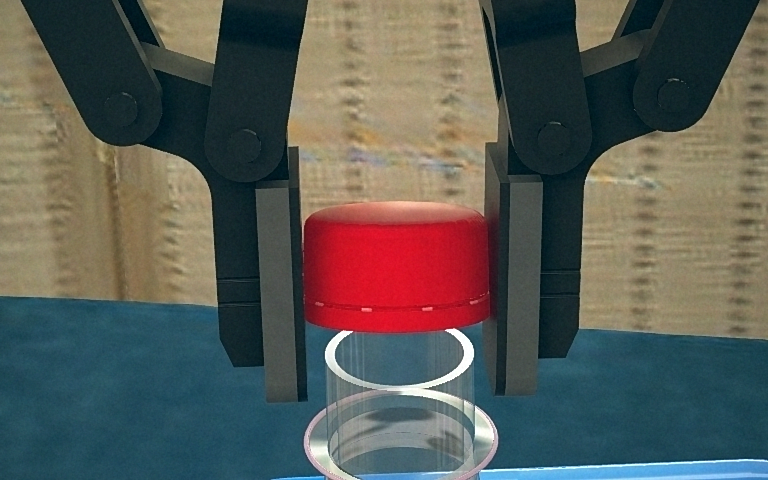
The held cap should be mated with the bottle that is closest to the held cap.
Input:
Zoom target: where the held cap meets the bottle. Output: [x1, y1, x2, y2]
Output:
[180, 160, 500, 480]
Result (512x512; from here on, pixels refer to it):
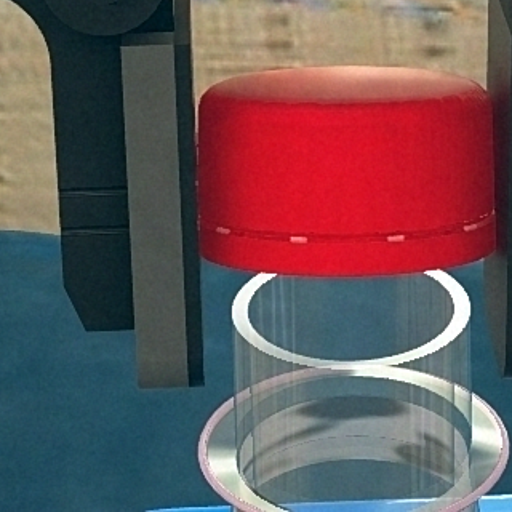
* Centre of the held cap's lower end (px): (346, 248)
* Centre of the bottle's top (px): (351, 308)
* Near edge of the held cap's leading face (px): (347, 277)
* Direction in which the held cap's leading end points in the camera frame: [0.01, 0.99, 0.14]
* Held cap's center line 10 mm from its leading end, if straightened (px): (344, 161)
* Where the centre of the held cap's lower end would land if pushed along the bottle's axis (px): (347, 314)
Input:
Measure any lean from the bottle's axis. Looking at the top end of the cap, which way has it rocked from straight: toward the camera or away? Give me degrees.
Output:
Away from the camera, 18°
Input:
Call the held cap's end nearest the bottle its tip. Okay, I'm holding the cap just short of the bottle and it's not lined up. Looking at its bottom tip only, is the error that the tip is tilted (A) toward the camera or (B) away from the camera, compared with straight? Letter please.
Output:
A
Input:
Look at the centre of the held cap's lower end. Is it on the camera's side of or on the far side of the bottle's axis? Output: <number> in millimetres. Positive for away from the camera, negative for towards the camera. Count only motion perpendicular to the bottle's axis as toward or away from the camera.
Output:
-1
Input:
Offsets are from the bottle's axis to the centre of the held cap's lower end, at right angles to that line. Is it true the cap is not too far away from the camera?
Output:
Yes
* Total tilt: 18 deg
